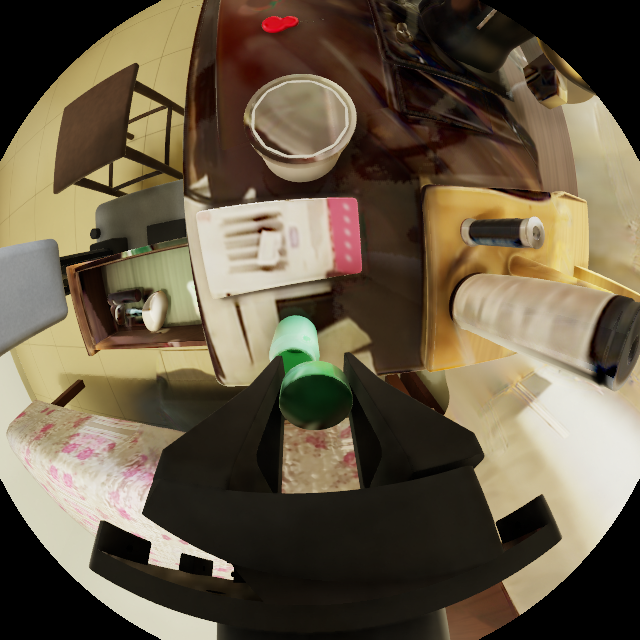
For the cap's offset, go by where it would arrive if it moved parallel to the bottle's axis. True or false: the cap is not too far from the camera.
True
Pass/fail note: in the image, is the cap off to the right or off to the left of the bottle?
Off to the right
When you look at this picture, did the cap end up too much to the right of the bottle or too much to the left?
right
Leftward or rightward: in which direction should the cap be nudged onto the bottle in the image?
Leftward
